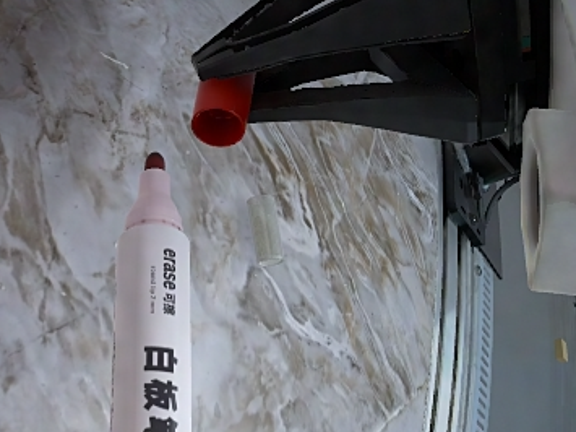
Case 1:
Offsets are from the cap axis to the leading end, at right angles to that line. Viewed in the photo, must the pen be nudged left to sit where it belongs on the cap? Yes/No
No
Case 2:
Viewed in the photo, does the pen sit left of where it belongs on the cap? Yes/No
Yes
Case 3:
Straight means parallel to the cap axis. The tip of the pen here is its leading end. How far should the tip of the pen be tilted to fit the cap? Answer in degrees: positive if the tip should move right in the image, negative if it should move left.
+10°
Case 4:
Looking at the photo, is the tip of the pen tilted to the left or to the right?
To the left.
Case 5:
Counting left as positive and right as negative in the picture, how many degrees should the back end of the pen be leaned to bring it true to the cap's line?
10°
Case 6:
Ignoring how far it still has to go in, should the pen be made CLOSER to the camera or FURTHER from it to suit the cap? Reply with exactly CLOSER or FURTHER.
FURTHER
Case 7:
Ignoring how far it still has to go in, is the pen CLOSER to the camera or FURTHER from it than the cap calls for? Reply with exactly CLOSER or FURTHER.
CLOSER
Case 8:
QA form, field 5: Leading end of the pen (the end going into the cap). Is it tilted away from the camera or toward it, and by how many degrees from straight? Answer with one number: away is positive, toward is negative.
-5°
